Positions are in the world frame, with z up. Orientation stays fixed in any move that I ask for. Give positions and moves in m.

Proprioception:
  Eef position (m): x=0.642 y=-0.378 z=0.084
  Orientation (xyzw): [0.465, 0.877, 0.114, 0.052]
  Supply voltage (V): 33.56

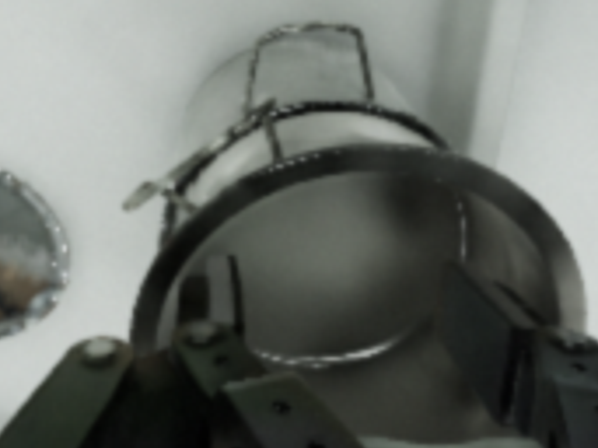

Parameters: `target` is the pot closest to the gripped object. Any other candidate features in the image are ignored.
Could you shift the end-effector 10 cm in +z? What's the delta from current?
x=0.000 y=0.000 z=0.100
